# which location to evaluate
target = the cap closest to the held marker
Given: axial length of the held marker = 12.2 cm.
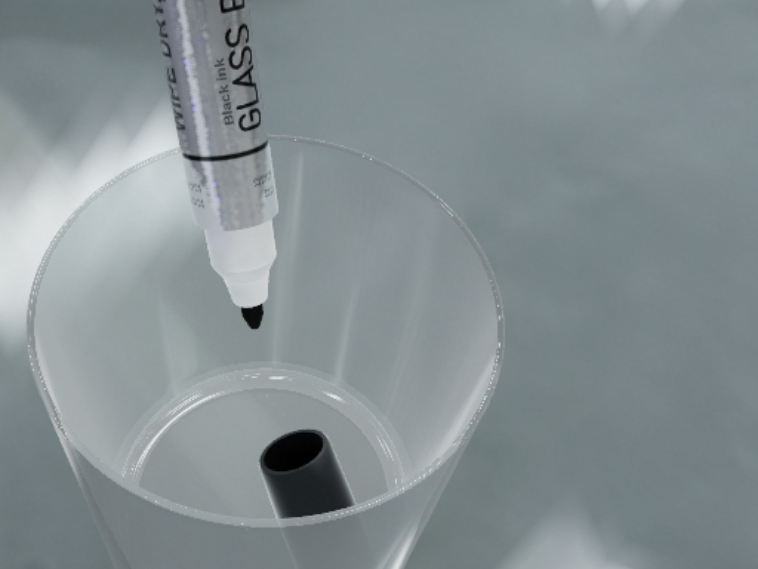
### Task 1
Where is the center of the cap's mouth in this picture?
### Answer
(293, 451)
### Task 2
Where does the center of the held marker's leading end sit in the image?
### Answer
(255, 328)
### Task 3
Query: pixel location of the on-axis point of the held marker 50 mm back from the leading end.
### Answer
(213, 75)
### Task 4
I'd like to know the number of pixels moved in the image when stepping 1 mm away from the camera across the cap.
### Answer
2.5
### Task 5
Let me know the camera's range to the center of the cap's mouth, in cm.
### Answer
19.2 cm
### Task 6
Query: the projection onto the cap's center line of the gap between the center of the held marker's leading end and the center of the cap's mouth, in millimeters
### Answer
32 mm
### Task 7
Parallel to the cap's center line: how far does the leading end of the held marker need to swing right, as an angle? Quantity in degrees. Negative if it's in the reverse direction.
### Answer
10
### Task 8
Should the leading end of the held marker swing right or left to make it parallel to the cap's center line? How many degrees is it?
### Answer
Right, 10 degrees
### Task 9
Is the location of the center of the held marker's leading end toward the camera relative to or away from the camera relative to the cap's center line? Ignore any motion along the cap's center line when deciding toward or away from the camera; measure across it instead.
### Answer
Toward
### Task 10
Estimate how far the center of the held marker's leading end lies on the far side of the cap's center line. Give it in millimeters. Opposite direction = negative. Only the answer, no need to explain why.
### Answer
-3
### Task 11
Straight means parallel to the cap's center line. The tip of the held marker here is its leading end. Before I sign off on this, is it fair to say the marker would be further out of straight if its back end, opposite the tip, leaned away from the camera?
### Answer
No
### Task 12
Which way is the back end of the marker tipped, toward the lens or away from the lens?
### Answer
Toward the lens
